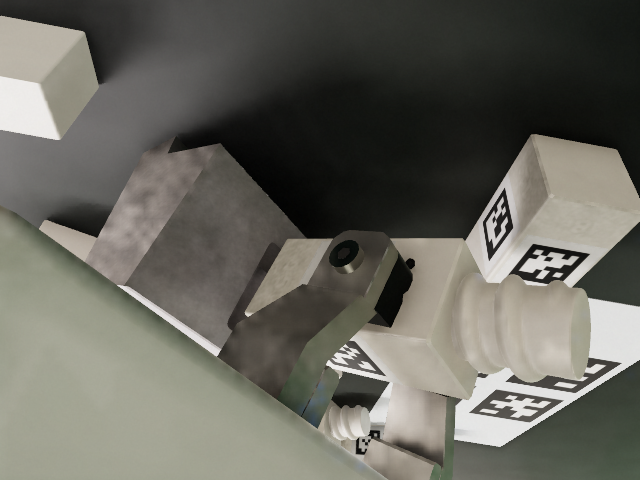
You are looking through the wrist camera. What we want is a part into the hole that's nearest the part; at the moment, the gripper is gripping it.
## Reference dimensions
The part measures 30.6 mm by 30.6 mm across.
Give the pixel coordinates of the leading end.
(290, 299)
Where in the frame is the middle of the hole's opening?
(278, 305)
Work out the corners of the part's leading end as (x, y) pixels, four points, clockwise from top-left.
(286, 237), (330, 288), (294, 360), (242, 312)
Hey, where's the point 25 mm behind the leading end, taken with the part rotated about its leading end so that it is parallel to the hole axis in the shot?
(349, 307)
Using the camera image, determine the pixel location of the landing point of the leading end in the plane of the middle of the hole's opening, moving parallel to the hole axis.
(275, 297)
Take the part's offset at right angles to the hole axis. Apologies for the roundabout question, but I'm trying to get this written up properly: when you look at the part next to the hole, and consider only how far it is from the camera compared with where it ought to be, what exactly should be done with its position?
Move it farther from the camera
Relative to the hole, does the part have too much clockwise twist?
Yes.
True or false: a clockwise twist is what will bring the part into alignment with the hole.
False
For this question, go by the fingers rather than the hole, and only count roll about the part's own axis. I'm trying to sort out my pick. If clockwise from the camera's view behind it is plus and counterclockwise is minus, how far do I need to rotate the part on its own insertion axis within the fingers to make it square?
-2°
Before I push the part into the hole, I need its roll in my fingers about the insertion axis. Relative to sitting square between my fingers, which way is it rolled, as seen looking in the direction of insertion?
Clockwise
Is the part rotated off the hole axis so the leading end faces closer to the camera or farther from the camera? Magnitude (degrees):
0°
